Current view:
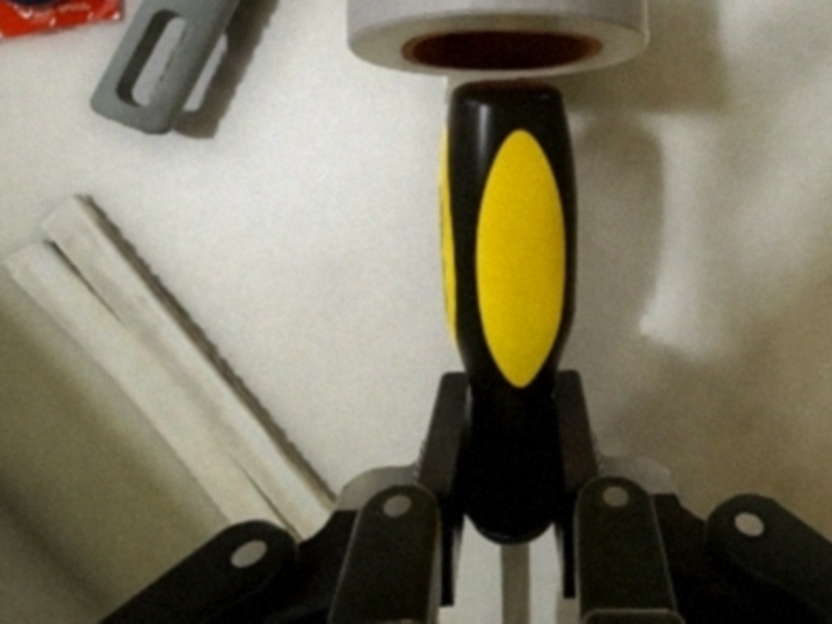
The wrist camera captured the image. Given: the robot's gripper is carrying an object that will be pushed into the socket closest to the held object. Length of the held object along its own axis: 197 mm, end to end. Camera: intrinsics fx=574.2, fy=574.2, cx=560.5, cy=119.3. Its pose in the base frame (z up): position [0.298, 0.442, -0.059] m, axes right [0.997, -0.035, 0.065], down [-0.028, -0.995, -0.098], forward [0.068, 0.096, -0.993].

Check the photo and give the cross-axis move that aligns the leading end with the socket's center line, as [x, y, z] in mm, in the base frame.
[-0.4, 0.0, 8.1]
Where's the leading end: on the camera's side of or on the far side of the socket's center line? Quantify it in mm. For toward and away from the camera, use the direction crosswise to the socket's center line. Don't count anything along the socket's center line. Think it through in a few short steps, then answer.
Leading end at (506, 79), socket at (501, 53)
Gap along the axis ≈ 3.5 mm
Pushed straight in, it lands at (505, 62)
Its miss has a component of 8.9 px away from the camera
Scale that way ≈ 1.09 px/mm
Offset = 8.9 / 1.09 = 8.2 mm
Final answer: far side, 8.2 mm
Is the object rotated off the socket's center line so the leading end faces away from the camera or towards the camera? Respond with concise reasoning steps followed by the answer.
If it were straight, the object would be seen about 80° from end-on
It's seen about 96° from end-on
Its tail end leans 96 - 80 = 16° away from the camera, so its leading end points towards the camera
Final answer: towards
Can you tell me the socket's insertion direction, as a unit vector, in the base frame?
[0.00, 1.00, 0.00]
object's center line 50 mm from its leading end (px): (510, 318)
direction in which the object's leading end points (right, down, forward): [0.00, -0.99, -0.17]
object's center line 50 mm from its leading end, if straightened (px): (513, 345)
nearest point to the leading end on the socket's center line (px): (502, 72)
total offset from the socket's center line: 8.1 mm
